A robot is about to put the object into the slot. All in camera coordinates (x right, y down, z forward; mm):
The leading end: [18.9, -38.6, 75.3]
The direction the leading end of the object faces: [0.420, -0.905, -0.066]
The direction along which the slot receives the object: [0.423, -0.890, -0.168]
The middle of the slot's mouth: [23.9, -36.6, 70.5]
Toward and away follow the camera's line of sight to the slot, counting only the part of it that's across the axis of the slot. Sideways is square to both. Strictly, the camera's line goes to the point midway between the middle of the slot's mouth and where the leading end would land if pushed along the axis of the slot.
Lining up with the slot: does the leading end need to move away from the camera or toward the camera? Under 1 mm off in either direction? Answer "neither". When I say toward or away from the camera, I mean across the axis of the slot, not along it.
Toward

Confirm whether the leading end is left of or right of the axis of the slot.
Left

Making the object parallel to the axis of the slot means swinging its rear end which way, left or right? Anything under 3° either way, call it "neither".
neither

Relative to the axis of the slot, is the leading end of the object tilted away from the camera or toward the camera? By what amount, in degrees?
Away, 6°
